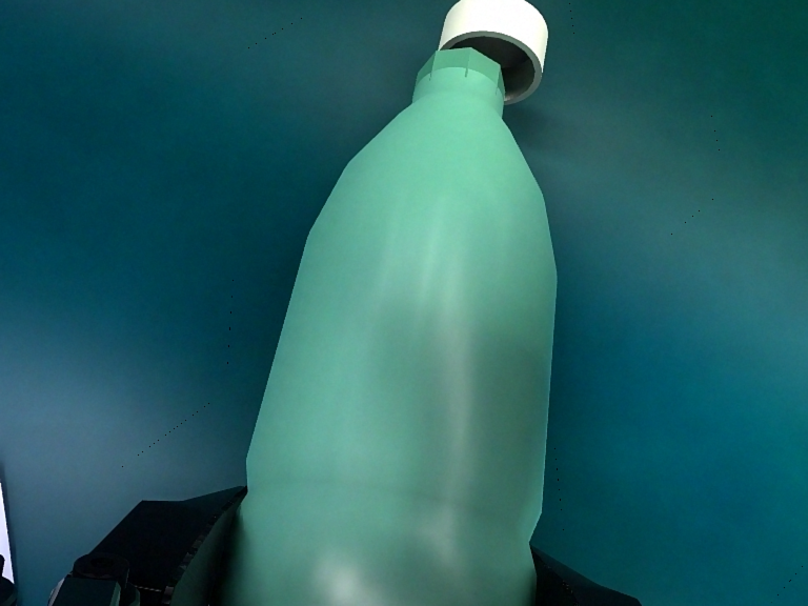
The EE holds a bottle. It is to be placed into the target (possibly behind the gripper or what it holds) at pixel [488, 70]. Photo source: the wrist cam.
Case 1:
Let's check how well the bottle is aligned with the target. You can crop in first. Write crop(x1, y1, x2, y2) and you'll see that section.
crop(220, 0, 690, 470)
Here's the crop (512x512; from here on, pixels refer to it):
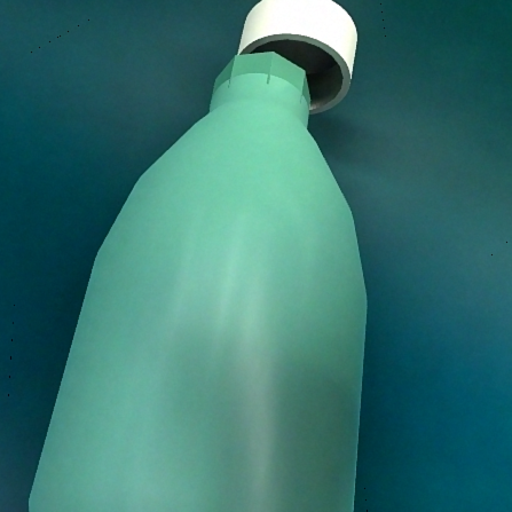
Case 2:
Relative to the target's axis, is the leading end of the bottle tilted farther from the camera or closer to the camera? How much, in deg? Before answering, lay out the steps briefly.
Leading end at [263, 89]
50 mm back along its center line: [236, 245]
If it were straight, that would be at [227, 257]
The difference has a component of 11.6 px closer to the camera
At about 2.04 px/mm, that's 11.6 / 2.04 = 5.7 mm
Its back end leans asin(5.7 / 50) = 7° that way, so its leading end points farther from the camera
Answer: 7° farther
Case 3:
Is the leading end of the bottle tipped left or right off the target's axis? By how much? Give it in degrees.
2° left
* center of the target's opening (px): [292, 77]
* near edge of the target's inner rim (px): [300, 40]
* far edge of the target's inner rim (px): [284, 109]
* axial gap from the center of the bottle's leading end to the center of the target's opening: 5.5 mm
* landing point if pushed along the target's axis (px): [266, 72]
